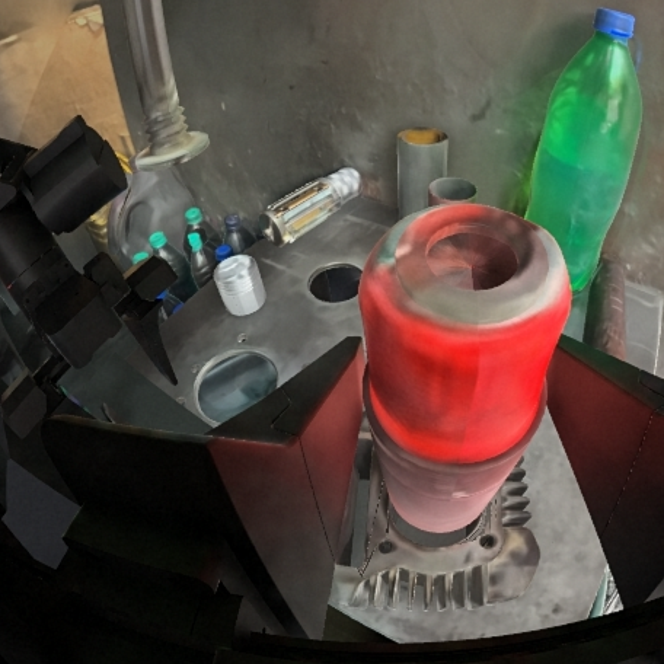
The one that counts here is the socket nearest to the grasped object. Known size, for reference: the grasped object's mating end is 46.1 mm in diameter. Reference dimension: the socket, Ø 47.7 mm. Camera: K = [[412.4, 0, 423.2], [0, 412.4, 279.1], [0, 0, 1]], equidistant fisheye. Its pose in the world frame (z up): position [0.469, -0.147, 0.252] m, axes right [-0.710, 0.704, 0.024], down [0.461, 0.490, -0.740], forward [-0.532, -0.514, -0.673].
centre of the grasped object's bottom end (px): (439, 483)
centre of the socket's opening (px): (435, 503)
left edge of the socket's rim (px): (390, 495)
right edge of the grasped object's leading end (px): (490, 490)
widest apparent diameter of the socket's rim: 92 px
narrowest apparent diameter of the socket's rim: 83 px
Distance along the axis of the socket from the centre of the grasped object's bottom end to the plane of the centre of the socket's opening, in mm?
Hard to tell at this size: roughly 16 to 39 mm. A closer look would help.
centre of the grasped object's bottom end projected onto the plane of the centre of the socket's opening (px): (436, 503)
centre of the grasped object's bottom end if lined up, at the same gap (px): (439, 484)
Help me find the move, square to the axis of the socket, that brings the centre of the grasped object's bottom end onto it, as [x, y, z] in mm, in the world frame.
[0.2, 0.1, 0.0]
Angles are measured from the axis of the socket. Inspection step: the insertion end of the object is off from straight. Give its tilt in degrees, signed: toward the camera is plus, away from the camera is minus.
-4°
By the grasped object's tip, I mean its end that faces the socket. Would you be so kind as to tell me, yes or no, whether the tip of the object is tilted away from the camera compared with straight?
Yes
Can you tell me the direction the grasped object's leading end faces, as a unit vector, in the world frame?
[-0.06, -0.04, -1.00]
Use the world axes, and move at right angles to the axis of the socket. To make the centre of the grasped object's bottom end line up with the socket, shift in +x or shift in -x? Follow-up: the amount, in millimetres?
0 mm
